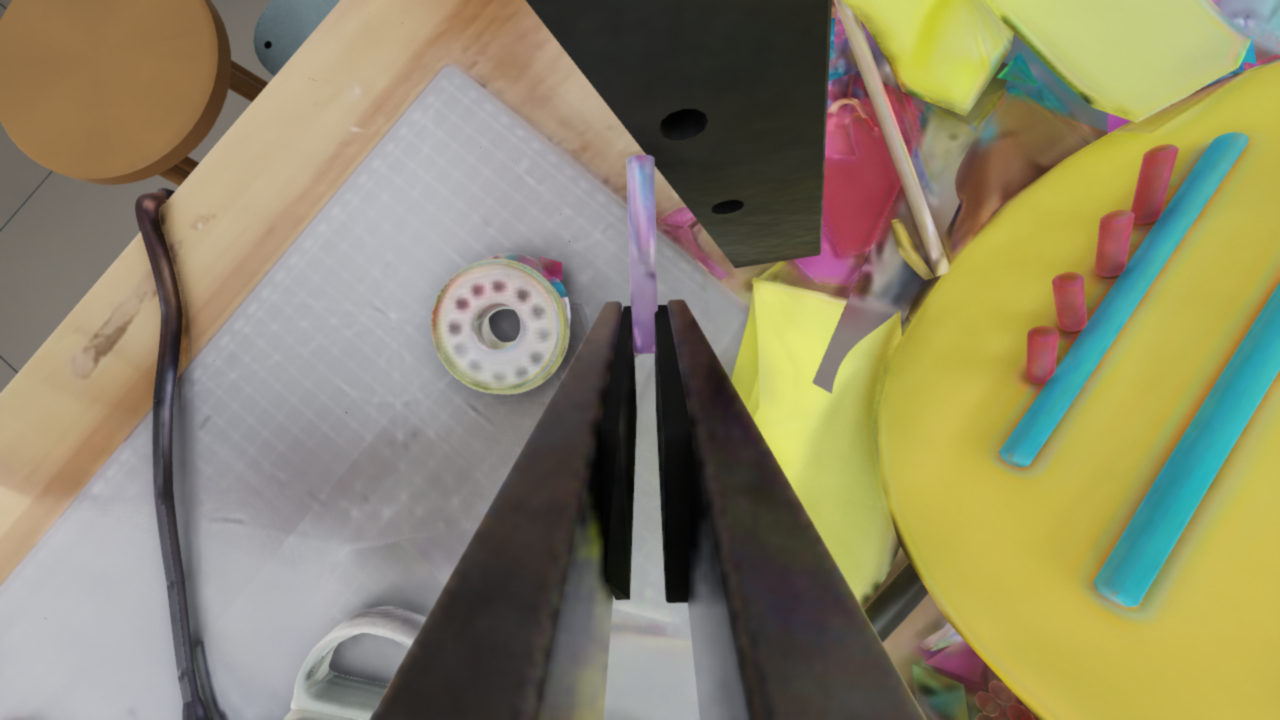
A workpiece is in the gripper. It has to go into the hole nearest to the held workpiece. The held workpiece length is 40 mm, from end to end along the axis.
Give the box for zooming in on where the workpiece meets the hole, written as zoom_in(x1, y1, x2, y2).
zoom_in(490, 30, 780, 320)
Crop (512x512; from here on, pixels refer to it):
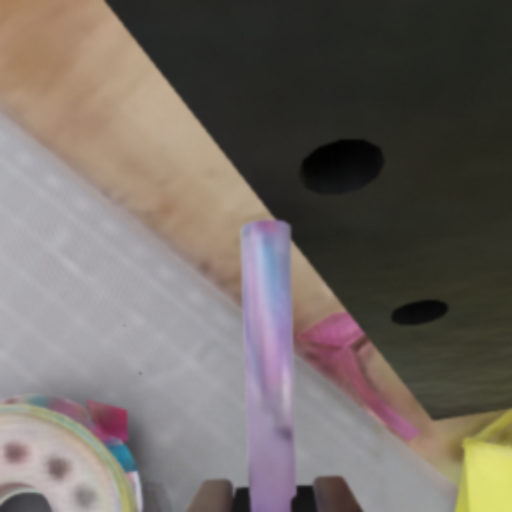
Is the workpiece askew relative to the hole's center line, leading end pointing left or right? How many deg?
Right, 2°
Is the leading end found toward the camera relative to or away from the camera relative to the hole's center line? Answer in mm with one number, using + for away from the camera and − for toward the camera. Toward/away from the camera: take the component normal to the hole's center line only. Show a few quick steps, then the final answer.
Leading end at (265, 227), hole at (341, 168)
Gap along the axis ≈ 3.3 mm
Pushed straight in, it lands at (264, 200)
Its miss has a component of 24.0 px away from the camera
Scale that way ≈ 5.47 px/mm
Offset = 24.0 / 5.47 = 4.4 mm
Answer: +4.4
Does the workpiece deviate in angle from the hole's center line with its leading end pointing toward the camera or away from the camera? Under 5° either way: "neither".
Toward
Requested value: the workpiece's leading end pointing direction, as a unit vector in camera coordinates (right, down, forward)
[-0.03, -0.99, -0.14]
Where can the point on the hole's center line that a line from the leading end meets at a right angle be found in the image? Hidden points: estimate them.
(342, 197)
